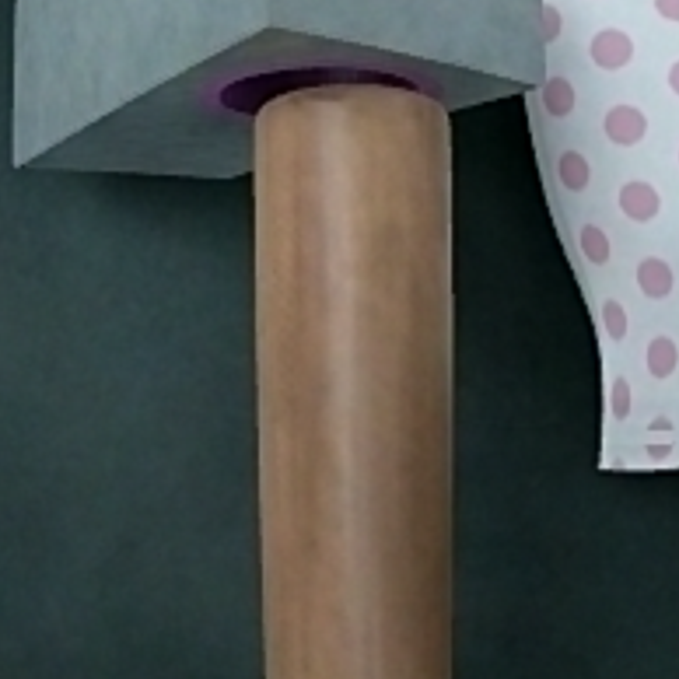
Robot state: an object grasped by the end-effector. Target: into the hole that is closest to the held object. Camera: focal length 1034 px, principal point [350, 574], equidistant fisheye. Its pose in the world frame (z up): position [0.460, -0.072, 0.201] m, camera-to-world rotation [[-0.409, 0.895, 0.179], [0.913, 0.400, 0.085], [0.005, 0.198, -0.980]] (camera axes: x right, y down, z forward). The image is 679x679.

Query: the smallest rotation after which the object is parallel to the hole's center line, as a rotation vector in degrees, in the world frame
[0, 1, 1]

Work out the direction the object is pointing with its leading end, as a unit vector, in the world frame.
[-0.91, -0.42, -0.02]

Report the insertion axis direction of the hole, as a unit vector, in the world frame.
[-0.90, -0.43, 0.00]

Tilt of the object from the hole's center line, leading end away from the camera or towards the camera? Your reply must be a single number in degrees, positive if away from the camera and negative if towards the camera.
+1.1

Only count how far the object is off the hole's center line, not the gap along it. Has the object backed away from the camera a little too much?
No
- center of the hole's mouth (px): [319, 95]
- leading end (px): [351, 106]
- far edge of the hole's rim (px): [321, 119]
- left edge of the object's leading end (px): [256, 109]
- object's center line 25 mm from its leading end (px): [354, 292]
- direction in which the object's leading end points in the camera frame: [-0.01, -0.98, -0.18]
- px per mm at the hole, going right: 7.5
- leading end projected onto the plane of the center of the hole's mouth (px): [351, 89]
